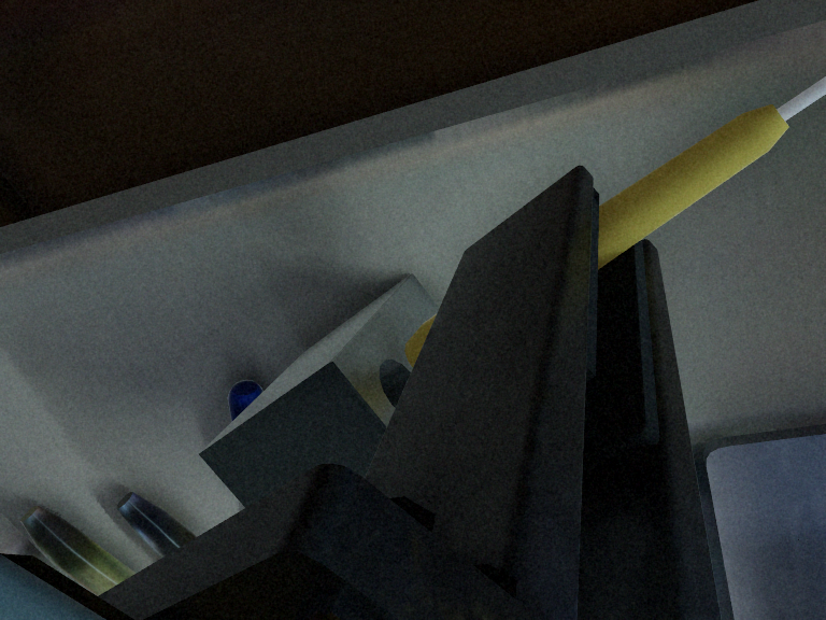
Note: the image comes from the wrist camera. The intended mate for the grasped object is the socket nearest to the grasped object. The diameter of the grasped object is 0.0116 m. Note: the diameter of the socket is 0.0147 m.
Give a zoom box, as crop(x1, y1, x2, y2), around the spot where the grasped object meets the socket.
crop(310, 280, 480, 450)
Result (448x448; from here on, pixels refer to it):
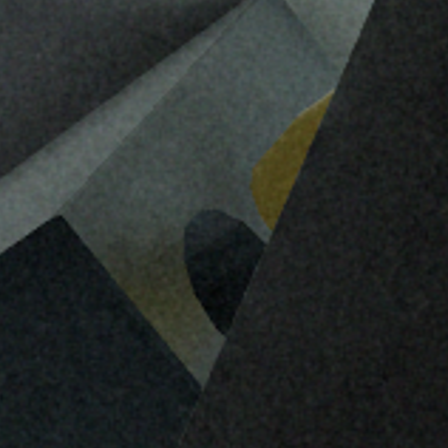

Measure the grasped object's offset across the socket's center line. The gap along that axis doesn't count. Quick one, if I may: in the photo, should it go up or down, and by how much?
Down, 3.7 mm

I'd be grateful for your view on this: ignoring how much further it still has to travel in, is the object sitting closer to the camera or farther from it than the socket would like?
farther

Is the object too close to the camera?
No.

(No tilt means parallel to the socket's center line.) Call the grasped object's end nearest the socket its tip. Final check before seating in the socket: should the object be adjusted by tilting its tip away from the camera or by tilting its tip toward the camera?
It should be adjusted by tilting its tip 7° toward the camera.

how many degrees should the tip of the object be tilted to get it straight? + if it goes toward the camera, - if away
+7°
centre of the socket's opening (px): [243, 285]
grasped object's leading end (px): [274, 213]
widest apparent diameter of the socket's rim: 173 px
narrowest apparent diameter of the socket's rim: 88 px
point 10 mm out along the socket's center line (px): [331, 230]
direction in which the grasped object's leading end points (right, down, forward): [-0.67, 0.49, 0.55]

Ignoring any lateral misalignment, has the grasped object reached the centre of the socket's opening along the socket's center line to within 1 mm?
no
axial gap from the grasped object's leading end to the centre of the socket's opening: 4.2 mm
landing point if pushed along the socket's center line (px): [239, 236]
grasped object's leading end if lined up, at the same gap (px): [279, 262]
